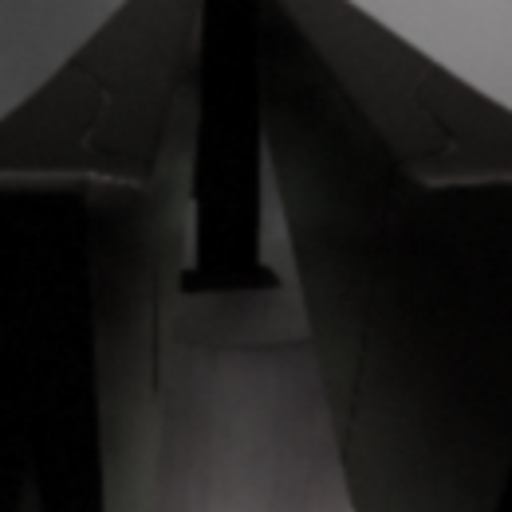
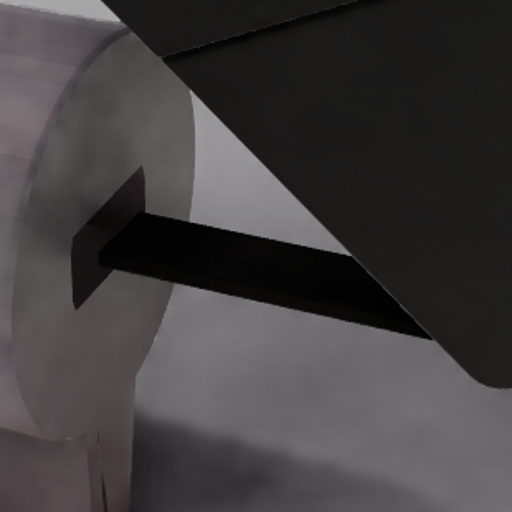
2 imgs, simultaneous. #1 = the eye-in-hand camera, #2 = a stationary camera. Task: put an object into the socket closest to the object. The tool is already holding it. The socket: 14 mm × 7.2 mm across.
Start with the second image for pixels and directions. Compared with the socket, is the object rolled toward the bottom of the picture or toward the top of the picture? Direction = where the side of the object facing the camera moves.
up
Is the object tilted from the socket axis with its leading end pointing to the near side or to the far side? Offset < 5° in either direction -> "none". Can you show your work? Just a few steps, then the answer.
If it were straight, the object would be seen about 67° from end-on
It's seen about 69° from end-on
Its rear end leans 69 - 67 = 2° to the far side, so its leading end points to the near side
Final answer: none
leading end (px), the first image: (227, 273)
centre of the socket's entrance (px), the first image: (226, 278)
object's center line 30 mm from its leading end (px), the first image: (229, 52)
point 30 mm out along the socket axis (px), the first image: (234, 58)
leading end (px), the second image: (117, 238)
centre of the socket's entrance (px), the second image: (109, 237)
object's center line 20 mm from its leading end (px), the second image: (346, 287)
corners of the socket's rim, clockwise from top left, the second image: (144, 162), (145, 234), (73, 314), (70, 239)
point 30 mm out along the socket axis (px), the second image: (456, 315)
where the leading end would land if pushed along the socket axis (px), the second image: (108, 236)
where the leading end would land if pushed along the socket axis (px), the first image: (227, 278)
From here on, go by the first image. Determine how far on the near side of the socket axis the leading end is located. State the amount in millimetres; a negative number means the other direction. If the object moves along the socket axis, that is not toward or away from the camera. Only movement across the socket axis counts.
0.1
